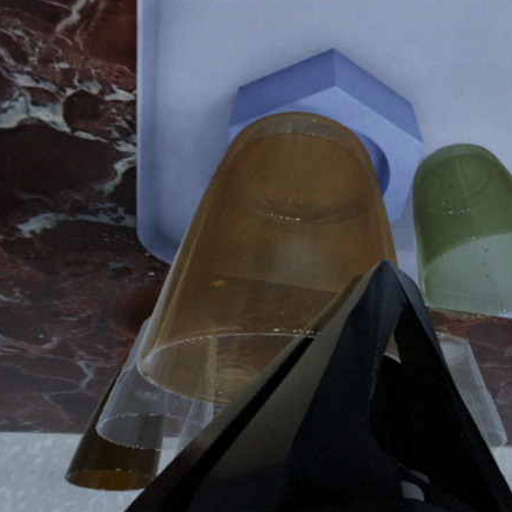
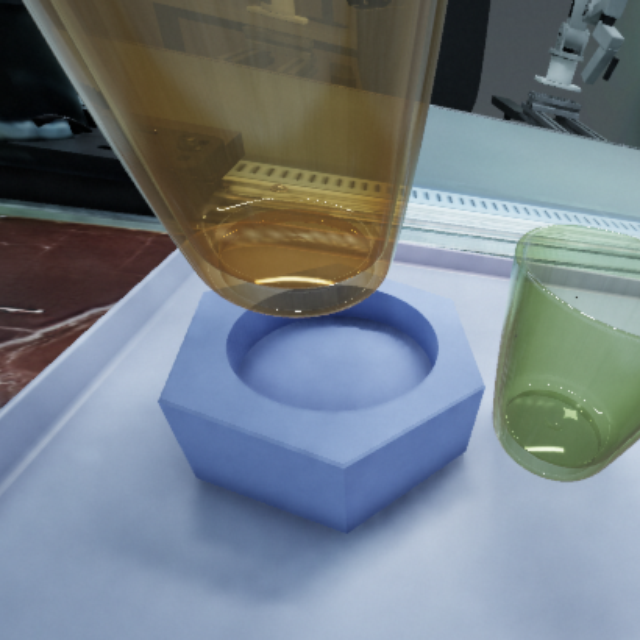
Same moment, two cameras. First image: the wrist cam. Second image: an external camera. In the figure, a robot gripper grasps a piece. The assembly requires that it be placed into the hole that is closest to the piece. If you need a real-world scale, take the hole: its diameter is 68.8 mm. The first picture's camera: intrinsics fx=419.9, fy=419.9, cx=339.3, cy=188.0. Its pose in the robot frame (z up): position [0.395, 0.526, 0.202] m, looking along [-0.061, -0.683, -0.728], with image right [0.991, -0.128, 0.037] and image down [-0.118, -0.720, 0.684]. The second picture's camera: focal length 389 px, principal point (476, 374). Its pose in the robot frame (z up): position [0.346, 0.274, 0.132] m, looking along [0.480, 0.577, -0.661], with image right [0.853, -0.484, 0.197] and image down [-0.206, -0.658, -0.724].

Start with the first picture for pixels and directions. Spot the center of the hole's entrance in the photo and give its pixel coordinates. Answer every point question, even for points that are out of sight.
(322, 179)
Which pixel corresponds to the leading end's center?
(300, 161)
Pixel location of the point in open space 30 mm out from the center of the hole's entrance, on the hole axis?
(323, 223)
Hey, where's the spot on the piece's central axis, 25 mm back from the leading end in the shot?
(296, 206)
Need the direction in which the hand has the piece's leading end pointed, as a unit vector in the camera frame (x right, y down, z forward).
[0.01, -0.77, 0.64]
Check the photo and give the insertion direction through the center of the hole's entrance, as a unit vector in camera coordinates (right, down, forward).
[-0.04, -0.68, 0.73]
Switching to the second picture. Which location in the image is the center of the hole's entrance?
(340, 337)
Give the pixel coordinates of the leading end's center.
(301, 262)
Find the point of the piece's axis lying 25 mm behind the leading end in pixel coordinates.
(290, 193)
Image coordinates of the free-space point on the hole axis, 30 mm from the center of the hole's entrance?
(337, 258)
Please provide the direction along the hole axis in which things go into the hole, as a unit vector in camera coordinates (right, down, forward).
[-0.20, 0.72, 0.66]
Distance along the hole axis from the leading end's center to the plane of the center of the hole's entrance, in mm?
15.0 mm
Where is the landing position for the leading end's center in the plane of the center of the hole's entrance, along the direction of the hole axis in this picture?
(305, 298)
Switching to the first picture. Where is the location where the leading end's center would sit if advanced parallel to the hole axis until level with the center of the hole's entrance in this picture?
(301, 141)
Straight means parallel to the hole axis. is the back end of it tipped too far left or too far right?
left
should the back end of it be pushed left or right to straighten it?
right
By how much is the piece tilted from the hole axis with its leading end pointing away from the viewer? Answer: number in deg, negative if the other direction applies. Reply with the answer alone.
-7.3
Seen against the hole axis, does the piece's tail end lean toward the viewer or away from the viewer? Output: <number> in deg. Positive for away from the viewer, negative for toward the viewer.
7.3
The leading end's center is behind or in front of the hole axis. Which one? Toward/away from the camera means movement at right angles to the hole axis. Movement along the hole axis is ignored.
in front
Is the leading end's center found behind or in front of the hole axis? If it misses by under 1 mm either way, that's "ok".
in front
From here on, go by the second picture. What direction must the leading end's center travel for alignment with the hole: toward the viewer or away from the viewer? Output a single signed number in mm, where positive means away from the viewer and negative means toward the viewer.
-24.1
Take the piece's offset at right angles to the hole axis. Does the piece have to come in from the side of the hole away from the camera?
Yes
